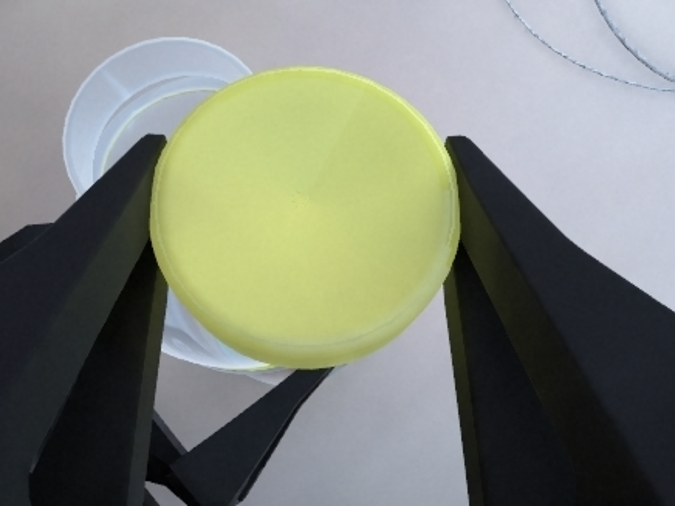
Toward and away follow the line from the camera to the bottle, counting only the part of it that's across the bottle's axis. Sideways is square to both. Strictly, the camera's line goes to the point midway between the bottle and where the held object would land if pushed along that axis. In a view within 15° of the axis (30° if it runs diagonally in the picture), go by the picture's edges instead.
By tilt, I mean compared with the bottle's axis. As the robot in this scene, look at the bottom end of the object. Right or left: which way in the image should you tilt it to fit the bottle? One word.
right
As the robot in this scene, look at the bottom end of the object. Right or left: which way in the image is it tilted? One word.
left
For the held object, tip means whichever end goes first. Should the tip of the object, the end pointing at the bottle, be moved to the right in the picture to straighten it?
Yes
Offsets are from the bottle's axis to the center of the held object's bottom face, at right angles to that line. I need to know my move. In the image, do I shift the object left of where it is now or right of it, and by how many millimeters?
Left of it, 10.6 mm
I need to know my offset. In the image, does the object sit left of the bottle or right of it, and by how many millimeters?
Right of it, 10.6 mm
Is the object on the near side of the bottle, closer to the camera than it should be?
Yes
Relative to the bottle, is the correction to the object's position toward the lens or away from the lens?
Away from the lens
